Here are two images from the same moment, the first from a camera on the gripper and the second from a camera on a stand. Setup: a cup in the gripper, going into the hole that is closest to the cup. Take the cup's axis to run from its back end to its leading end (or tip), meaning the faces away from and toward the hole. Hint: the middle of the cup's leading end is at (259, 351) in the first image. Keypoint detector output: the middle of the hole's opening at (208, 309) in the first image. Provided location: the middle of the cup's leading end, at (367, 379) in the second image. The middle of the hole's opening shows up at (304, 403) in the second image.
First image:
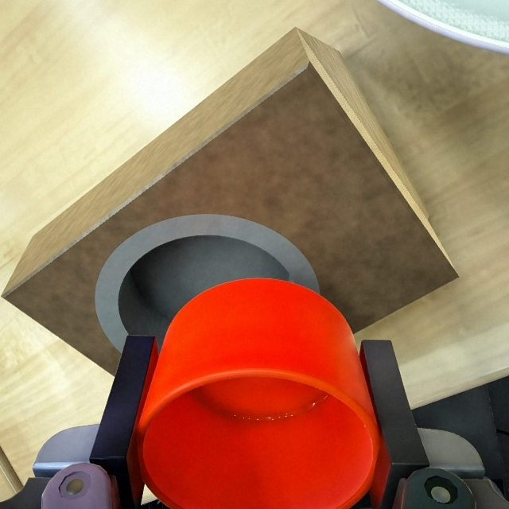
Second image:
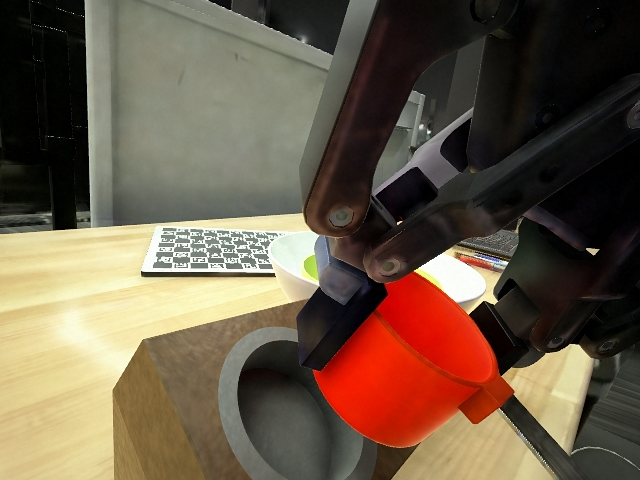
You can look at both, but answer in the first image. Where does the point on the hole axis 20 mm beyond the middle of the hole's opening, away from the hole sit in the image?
(206, 358)
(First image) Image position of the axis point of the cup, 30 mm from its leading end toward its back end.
(257, 442)
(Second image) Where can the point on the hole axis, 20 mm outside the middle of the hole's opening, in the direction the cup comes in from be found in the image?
(336, 374)
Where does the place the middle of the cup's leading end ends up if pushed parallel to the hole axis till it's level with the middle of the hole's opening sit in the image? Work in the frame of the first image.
(256, 302)
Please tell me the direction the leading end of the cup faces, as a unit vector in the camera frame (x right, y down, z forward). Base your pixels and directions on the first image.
[0.02, -0.52, 0.85]
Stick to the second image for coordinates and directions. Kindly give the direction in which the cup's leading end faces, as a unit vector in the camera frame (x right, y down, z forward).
[-0.50, 0.76, 0.41]
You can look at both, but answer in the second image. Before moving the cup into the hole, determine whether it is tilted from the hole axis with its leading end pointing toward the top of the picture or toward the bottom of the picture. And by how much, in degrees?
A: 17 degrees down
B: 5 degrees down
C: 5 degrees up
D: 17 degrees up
B
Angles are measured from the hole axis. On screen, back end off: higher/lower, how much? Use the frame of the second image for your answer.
Higher, 5°
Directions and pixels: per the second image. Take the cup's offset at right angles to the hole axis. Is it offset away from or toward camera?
Away
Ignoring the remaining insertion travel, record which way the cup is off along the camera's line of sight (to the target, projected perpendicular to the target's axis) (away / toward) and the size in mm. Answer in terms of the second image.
Away, 12 mm
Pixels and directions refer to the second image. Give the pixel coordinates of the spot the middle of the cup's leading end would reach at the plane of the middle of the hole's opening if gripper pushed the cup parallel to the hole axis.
(335, 406)
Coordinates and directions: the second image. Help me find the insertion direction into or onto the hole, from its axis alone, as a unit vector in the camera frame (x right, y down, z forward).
[-0.56, 0.70, 0.45]
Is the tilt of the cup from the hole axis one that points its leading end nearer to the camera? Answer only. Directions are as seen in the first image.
no
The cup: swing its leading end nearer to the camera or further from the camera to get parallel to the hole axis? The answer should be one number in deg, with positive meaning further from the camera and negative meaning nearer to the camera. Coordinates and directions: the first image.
-4
